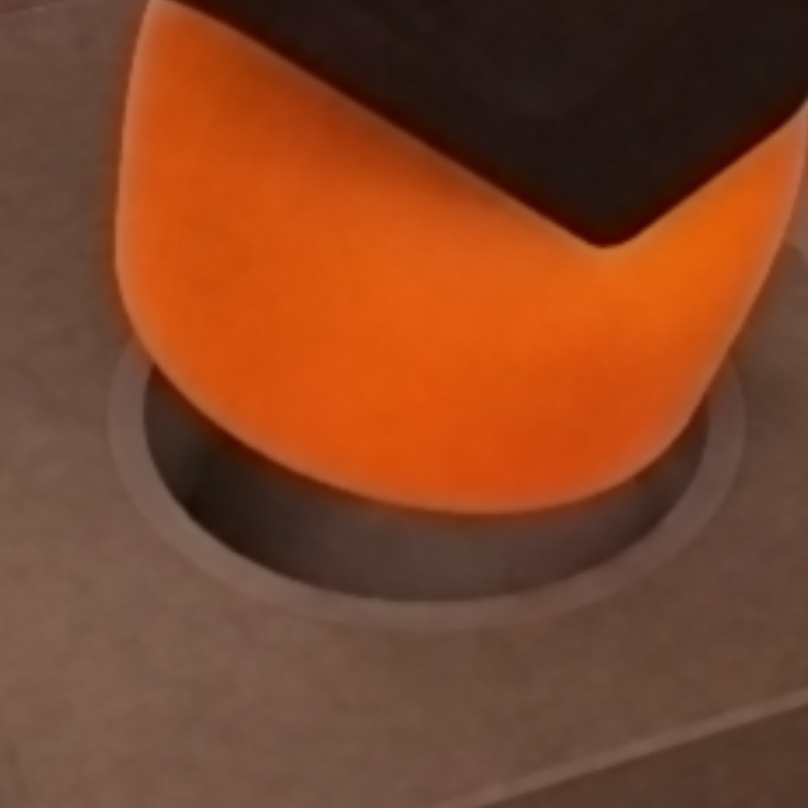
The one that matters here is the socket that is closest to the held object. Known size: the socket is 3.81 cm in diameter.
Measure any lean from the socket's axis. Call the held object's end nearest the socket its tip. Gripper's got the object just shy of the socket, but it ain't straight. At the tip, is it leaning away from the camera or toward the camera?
Away
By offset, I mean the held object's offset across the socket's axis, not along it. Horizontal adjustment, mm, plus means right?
0.6 mm
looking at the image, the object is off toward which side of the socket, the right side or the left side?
the left side
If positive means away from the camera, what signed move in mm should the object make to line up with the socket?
+4.4 mm
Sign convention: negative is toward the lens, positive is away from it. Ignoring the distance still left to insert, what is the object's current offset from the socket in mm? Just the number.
-4.4
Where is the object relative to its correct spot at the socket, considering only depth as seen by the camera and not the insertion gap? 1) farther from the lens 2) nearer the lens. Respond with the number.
2
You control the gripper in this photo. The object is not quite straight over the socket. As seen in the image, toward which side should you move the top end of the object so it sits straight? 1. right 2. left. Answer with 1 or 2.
2
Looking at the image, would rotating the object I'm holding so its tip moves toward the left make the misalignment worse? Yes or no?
Yes
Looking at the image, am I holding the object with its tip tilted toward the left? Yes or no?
Yes
